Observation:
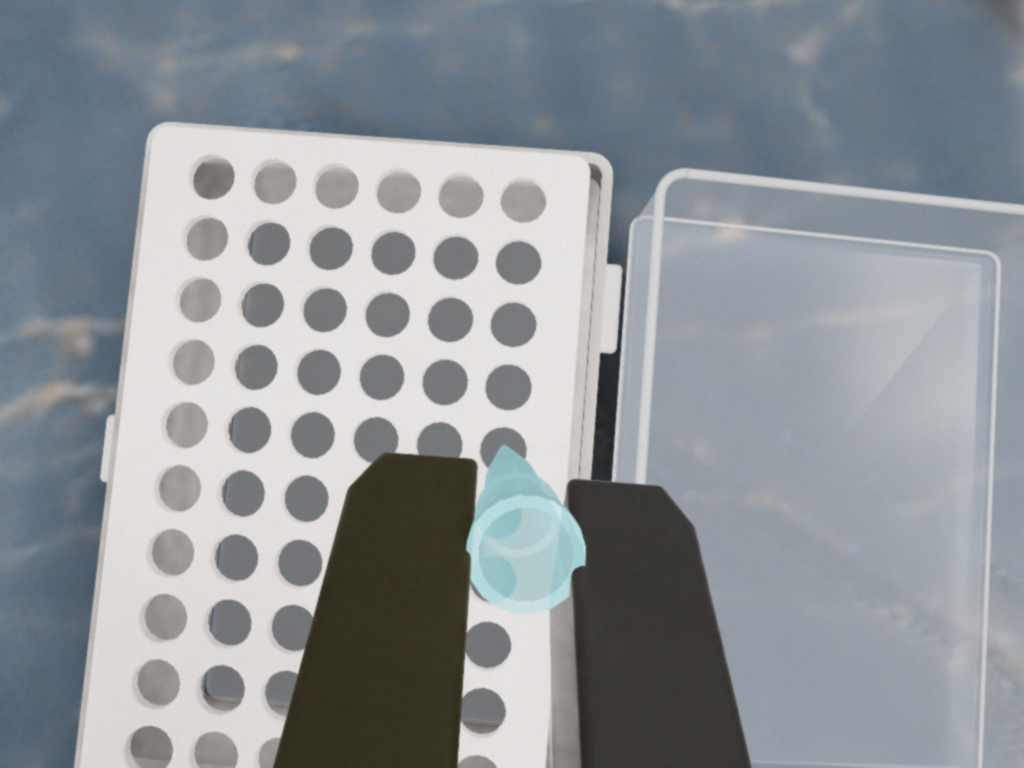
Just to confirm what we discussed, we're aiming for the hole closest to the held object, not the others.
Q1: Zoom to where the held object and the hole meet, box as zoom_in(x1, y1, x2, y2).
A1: zoom_in(450, 380, 550, 480)
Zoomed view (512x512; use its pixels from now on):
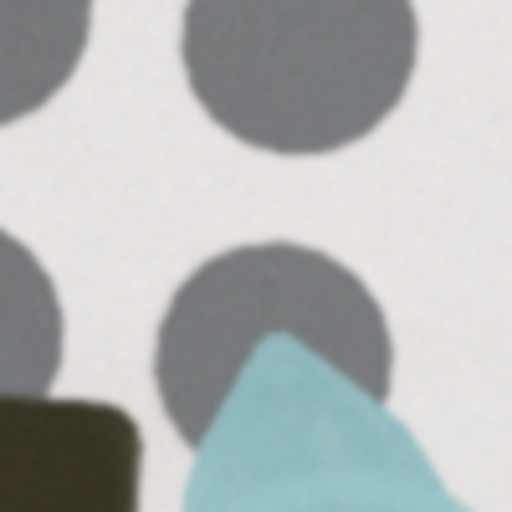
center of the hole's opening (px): (271, 361)
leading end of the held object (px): (279, 358)
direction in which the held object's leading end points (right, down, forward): [-0.03, -0.04, 1.00]
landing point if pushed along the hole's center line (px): (281, 358)
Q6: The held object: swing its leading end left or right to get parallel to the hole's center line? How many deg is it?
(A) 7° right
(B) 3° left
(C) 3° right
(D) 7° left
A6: C
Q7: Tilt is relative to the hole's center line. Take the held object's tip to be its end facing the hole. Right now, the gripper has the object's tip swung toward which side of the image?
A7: Left
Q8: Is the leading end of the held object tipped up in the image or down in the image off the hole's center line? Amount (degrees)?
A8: 6° up
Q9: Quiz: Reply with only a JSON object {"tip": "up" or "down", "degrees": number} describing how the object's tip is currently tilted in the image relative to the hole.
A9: {"tip": "up", "degrees": 6}
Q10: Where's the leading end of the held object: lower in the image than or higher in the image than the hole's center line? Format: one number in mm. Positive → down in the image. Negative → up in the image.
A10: -0.1
